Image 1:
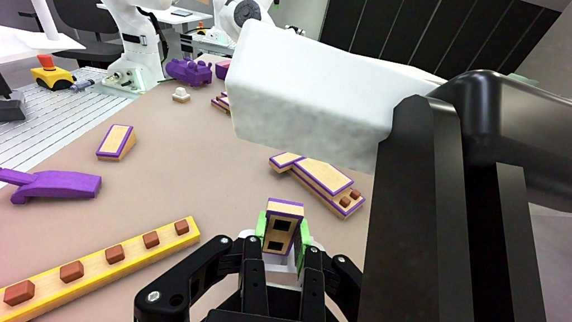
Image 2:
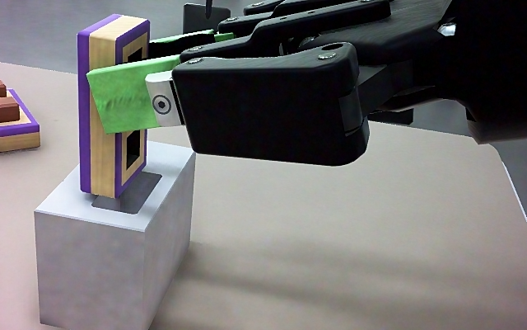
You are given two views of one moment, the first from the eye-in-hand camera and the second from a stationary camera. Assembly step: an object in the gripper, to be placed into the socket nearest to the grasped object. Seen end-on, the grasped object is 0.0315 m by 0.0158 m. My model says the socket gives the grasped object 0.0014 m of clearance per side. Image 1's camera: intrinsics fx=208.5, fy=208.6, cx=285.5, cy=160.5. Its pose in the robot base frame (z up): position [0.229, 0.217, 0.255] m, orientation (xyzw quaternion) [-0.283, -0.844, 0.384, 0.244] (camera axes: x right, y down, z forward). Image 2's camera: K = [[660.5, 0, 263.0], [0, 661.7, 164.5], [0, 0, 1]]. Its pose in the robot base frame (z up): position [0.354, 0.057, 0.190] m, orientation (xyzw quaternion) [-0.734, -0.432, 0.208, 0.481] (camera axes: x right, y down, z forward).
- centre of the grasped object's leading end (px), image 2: (114, 178)
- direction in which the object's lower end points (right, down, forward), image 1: [-0.21, 0.79, 0.58]
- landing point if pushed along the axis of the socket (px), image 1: (272, 248)

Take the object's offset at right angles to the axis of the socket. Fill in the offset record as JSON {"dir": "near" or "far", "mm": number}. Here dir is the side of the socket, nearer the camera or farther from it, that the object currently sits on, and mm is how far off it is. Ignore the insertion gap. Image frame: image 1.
{"dir": "far", "mm": 7.0}
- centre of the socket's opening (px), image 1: (270, 254)

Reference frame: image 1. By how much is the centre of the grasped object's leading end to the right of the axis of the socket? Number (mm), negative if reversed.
0.6

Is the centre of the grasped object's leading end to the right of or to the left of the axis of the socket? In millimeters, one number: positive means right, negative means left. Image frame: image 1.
0.6
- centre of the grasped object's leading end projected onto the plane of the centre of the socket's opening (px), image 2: (114, 184)
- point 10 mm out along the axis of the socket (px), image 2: (128, 167)

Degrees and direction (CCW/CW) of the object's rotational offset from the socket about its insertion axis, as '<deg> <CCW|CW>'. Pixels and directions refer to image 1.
3 CW

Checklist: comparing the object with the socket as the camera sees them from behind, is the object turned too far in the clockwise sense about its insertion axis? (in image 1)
Yes
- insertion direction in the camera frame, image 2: [-0.11, 0.89, 0.45]
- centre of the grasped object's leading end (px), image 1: (273, 247)
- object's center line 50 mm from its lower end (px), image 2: (115, 60)
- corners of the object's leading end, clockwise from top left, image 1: (259, 238), (288, 242), (288, 257), (257, 252)
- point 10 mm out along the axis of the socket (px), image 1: (272, 249)
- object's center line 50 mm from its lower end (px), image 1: (282, 216)
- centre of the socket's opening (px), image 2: (128, 189)

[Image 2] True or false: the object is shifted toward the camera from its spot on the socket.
False

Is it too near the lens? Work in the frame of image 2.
No
